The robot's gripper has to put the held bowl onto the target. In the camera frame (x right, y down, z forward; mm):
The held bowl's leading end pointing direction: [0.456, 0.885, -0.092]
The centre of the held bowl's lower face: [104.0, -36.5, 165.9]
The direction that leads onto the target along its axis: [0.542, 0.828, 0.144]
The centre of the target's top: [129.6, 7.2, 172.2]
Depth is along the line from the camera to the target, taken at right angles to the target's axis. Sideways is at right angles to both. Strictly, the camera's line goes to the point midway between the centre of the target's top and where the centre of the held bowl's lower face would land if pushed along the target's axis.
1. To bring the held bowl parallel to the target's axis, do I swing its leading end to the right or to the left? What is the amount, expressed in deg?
Left, 2 degrees
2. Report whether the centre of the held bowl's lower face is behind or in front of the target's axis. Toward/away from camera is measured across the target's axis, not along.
Behind
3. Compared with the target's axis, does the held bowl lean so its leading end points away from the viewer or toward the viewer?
Toward
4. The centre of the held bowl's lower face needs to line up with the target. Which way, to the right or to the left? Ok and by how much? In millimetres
Left, 1.6 mm
